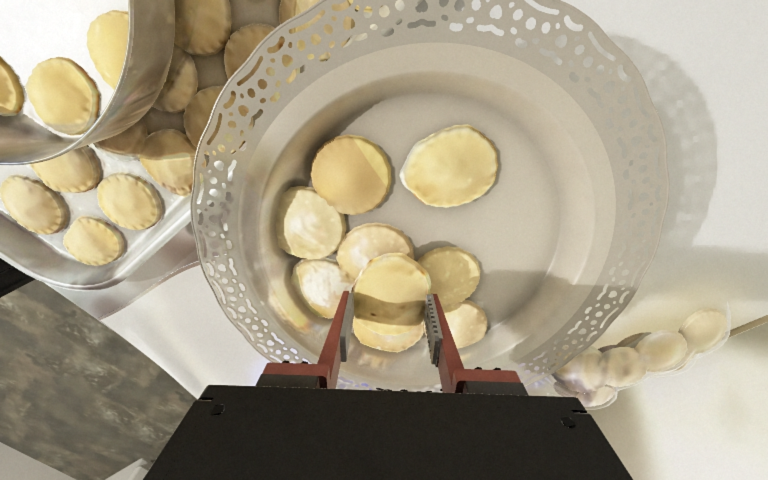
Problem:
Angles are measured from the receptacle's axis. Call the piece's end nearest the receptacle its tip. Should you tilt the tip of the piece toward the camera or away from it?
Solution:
toward

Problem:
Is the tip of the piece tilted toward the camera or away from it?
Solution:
away

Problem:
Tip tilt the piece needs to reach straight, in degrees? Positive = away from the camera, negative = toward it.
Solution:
-6°

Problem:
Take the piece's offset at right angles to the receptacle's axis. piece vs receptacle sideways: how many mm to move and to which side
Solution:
37 mm, right

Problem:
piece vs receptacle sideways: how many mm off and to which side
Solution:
37 mm, left

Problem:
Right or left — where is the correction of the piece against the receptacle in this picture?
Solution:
Right

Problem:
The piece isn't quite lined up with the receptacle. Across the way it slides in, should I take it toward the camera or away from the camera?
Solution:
toward

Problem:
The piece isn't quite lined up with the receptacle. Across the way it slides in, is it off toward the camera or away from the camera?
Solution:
away
